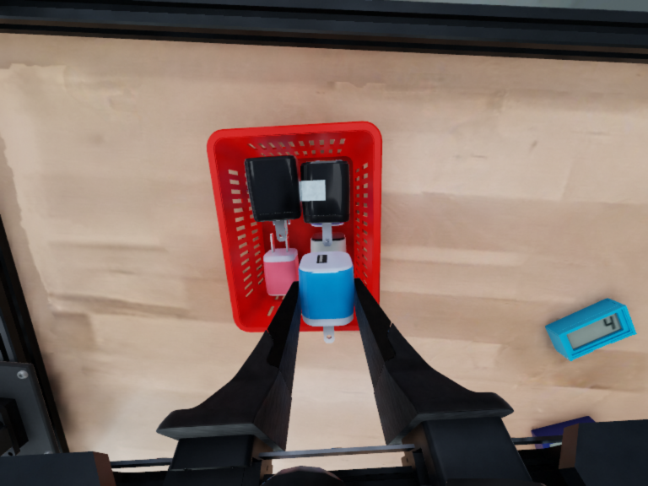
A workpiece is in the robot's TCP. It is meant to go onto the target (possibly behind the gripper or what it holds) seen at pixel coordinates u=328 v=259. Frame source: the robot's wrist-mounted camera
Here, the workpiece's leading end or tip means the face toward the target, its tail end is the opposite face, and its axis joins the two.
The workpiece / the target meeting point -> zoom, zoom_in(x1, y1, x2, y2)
zoom_in(280, 220, 380, 320)
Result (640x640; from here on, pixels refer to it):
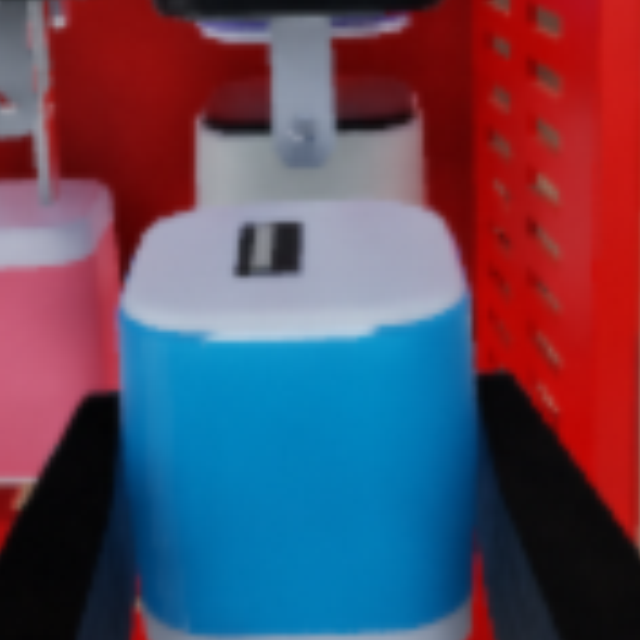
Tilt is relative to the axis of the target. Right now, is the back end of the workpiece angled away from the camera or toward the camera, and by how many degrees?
Away from the camera, 3 degrees
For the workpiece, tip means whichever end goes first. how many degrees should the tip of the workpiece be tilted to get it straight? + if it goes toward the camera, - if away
-3°
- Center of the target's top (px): (311, 251)
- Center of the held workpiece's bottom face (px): (302, 351)
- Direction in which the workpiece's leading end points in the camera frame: [0.02, -0.30, 0.95]
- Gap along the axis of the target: 33.4 mm
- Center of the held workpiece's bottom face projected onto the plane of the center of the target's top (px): (308, 248)
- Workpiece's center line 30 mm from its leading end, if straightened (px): (293, 491)
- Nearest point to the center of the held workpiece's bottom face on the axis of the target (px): (305, 354)
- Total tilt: 3°
